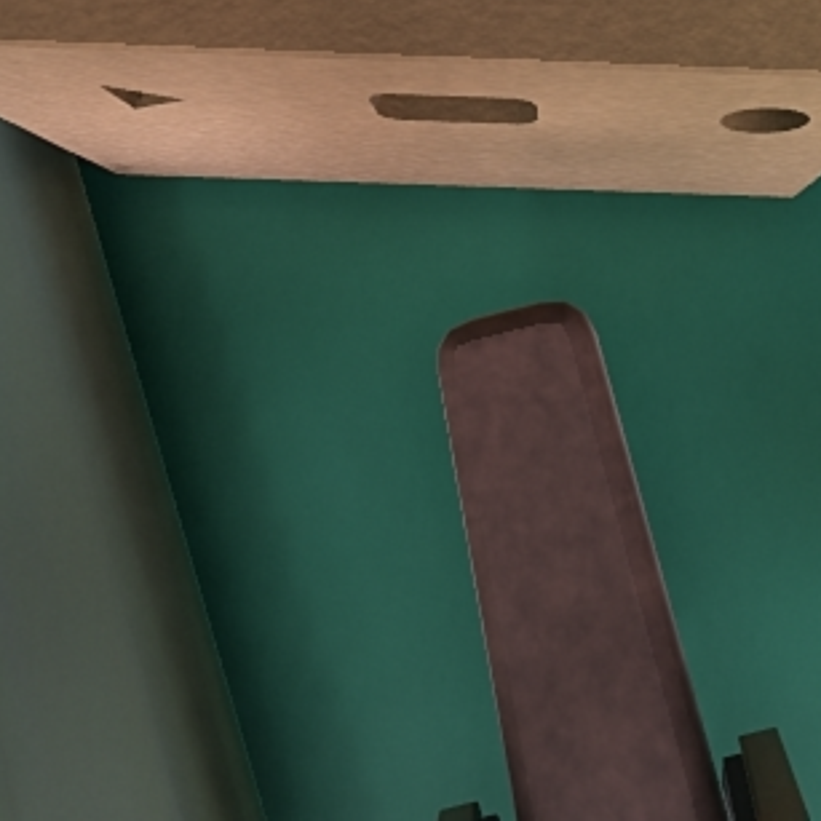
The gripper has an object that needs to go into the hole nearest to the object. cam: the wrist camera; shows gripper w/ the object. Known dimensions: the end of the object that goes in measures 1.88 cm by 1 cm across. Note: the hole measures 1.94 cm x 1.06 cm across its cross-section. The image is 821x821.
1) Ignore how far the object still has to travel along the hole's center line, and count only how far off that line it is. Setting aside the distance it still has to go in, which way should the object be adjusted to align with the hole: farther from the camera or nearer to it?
Nearer
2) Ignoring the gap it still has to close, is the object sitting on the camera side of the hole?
No
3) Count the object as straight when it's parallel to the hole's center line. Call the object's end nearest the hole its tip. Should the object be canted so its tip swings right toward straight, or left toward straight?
Right
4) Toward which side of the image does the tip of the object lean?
Left
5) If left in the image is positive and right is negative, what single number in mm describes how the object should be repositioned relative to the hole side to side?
+7.6 mm
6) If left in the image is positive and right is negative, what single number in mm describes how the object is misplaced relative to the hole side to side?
-7.6 mm
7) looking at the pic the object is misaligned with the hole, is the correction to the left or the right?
to the left
